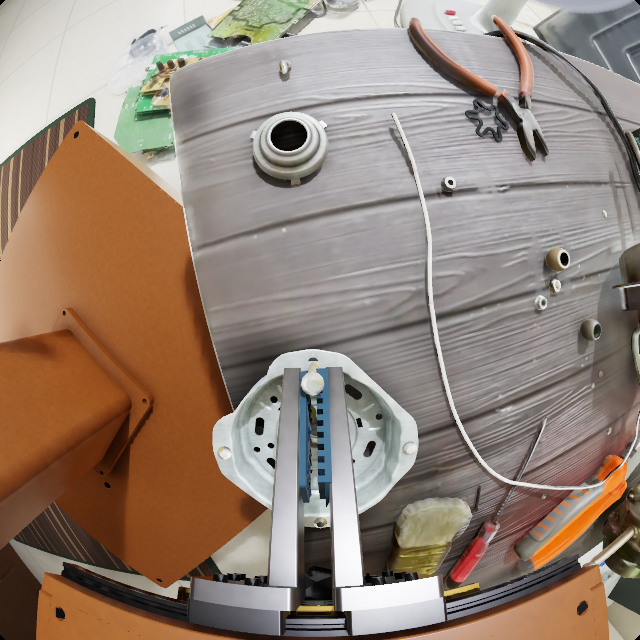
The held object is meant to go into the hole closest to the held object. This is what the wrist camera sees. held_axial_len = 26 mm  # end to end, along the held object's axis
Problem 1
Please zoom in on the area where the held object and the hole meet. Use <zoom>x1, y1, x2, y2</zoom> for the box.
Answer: <zoom>270, 310, 370, 410</zoom>
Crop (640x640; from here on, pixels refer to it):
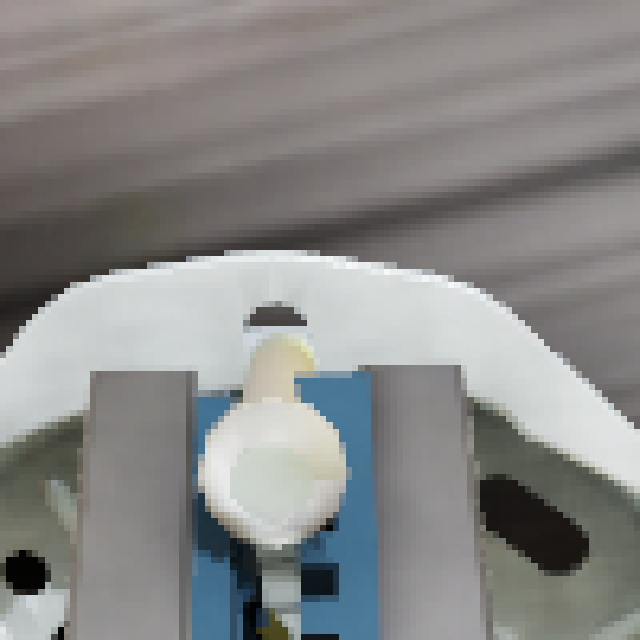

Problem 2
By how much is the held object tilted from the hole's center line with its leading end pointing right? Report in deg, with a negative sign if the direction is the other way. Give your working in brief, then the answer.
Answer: Leading end at [282, 362]
20 mm back along its center line: [275, 449]
If it were straight, that would be at [281, 458]
The difference has a component of 6.3 px left
At about 19.29 px/mm, that's 6.3 / 19.29 = 0.3 mm
Its rear end leans asin(0.3 / 20) = 1° that way, so its leading end points right
=> 1

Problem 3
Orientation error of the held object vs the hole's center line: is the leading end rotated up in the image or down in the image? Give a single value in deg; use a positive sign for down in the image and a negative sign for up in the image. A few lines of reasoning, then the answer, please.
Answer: Leading end at [282, 362]
20 mm back along its center line: [275, 449]
If it were straight, that would be at [281, 458]
The difference has a component of 9.5 px up in the image
At about 18.32 px/mm, that's 9.5 / 18.32 = 0.5 mm
Its rear end leans asin(0.5 / 20) = 1° that way, so its leading end points down in the image
=> 1

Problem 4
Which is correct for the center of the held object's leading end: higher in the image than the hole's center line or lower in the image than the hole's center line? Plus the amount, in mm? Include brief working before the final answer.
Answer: Leading end at [282, 362], hole at [275, 335]
Gap along the axis ≈ 13.5 mm
Pushed straight in, it lands at [282, 313]
Its miss has a component of 22.3 px up in the image
Scale that way ≈ 14.18 px/mm
Offset = 22.3 / 14.18 = 1.6 mm
=> 1.6 mm higher

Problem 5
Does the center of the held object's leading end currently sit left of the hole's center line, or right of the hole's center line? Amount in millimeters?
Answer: 0.5 mm right
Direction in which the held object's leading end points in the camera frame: [0.00, -0.08, 1.00]
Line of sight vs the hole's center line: 14°
